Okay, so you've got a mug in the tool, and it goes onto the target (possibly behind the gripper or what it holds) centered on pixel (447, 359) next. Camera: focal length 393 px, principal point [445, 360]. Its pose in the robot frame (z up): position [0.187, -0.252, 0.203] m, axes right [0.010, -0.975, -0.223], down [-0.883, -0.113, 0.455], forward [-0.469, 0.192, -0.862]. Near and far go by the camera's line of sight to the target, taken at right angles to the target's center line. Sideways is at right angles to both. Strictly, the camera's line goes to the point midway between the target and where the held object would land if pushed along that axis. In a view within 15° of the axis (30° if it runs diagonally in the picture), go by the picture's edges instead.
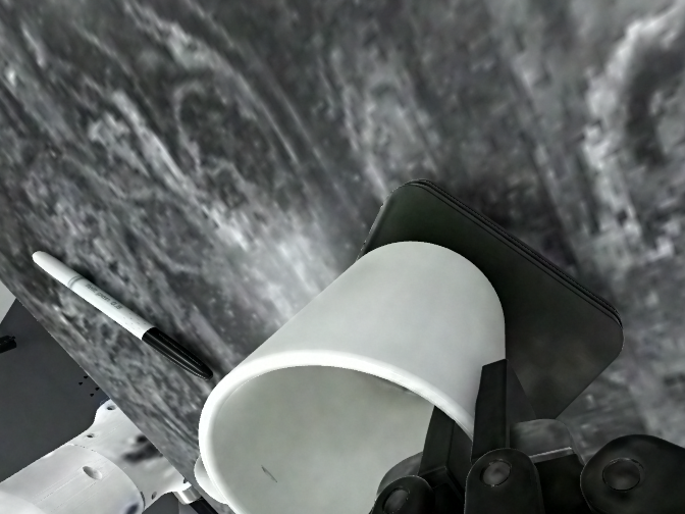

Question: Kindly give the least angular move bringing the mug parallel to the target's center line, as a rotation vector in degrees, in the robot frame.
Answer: [-5, 3, 0]
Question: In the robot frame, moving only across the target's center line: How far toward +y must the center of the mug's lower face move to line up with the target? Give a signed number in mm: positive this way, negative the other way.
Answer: -11.6
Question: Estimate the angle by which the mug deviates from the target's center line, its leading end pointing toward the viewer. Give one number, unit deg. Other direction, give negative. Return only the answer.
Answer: 0
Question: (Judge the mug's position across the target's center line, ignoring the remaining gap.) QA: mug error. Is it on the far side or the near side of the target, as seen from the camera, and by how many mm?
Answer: Near side, 14.3 mm
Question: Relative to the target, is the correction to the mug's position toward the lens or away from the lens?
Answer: Away from the lens
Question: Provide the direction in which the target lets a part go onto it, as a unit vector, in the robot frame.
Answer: [0.00, 0.00, -1.00]
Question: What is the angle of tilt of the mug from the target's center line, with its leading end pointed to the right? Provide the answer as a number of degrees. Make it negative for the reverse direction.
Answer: -6
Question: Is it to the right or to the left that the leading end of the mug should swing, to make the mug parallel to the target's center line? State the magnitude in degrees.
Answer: 6° right
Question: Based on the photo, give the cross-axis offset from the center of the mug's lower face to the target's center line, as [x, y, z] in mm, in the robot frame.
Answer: [-22.1, -11.6, 0.0]
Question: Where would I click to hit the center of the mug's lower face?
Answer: [418, 326]
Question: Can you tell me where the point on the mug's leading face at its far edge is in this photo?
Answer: [386, 385]
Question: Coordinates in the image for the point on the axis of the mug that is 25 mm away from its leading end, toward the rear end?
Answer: [407, 352]
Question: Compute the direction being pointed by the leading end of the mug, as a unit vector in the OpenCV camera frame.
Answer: [0.13, -0.51, 0.85]
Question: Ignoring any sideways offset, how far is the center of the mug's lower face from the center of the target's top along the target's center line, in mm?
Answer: 11.2 mm
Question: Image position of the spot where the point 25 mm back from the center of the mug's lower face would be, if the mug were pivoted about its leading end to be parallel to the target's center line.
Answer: [401, 349]
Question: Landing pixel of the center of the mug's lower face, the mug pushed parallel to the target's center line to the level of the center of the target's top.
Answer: [425, 317]
